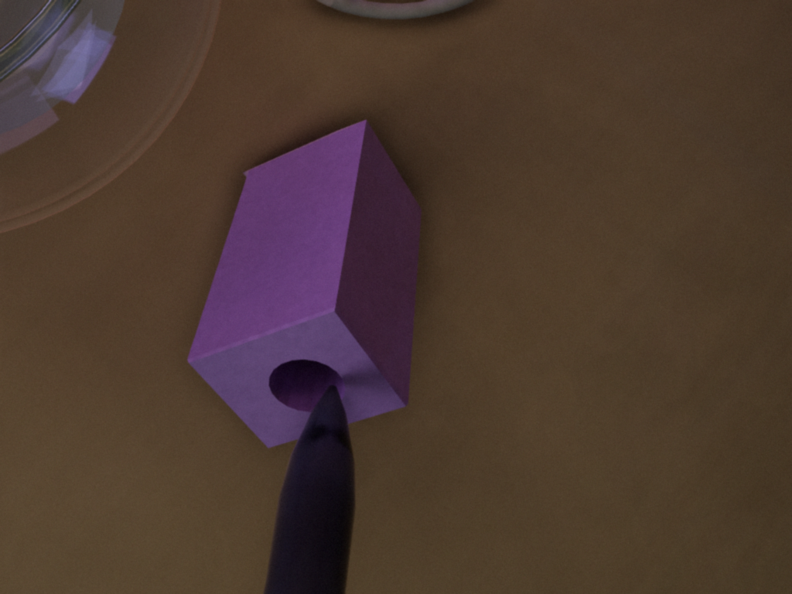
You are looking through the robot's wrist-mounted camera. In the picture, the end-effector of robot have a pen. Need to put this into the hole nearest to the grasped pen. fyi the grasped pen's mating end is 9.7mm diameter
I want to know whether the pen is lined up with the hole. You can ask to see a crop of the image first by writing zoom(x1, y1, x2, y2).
zoom(140, 244, 490, 594)
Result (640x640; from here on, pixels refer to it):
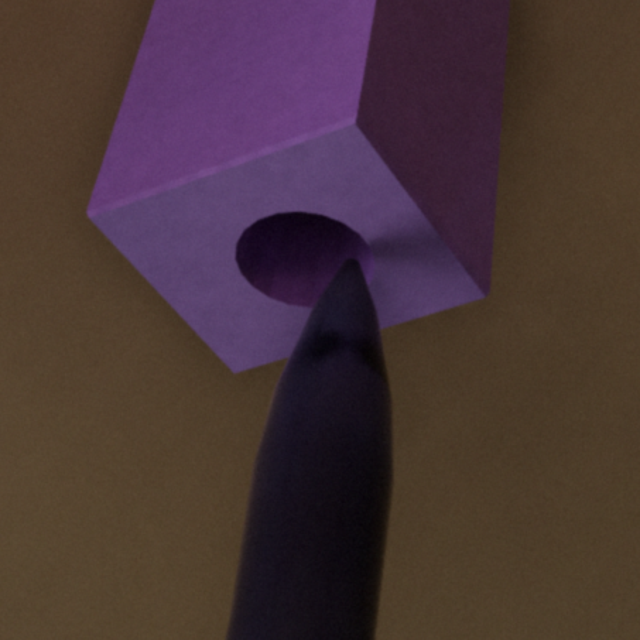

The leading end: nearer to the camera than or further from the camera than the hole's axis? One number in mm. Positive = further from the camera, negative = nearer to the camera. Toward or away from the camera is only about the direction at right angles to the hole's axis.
-2

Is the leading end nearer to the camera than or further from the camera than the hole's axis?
nearer

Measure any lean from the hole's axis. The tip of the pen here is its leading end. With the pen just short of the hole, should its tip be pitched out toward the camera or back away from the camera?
Out toward the camera

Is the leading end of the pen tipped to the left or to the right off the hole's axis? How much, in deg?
0.6° left

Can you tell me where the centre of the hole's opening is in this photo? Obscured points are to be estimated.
(305, 260)

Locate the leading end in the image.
(351, 265)

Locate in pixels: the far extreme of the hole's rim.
(298, 306)

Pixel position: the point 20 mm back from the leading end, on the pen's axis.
(327, 448)

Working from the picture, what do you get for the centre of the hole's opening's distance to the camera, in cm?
13.6 cm

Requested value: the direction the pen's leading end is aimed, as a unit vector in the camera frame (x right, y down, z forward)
[0.03, -0.56, 0.83]

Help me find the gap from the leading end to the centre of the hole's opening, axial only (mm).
2

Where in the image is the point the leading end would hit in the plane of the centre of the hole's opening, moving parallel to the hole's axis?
(353, 249)

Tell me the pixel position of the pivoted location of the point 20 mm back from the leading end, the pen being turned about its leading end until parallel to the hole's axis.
(319, 473)
